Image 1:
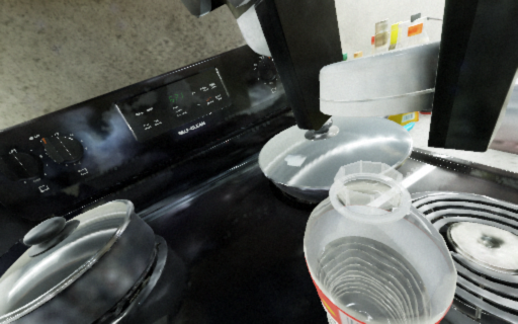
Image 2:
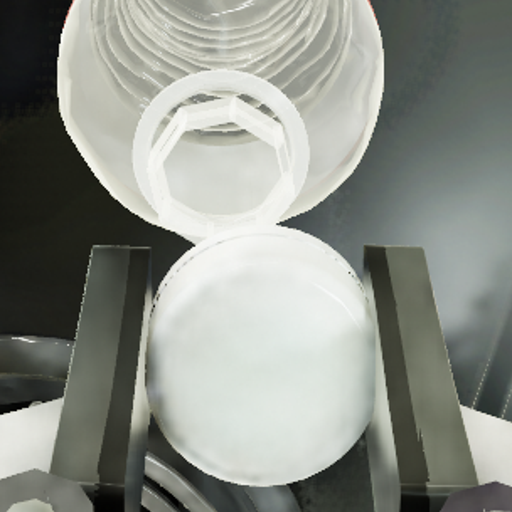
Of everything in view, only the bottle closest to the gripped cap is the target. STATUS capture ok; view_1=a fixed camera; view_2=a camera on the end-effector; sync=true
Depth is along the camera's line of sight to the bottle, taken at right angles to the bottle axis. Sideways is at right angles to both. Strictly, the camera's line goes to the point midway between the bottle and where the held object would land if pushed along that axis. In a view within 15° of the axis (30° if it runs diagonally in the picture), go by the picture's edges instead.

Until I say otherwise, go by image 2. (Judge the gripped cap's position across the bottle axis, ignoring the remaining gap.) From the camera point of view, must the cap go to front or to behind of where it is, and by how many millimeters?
To front, 5.9 mm
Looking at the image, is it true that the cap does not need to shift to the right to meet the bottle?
Yes
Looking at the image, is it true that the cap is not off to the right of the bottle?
No
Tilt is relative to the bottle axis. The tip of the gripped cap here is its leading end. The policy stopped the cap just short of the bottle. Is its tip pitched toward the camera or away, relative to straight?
Its tip is pitched away from the camera.
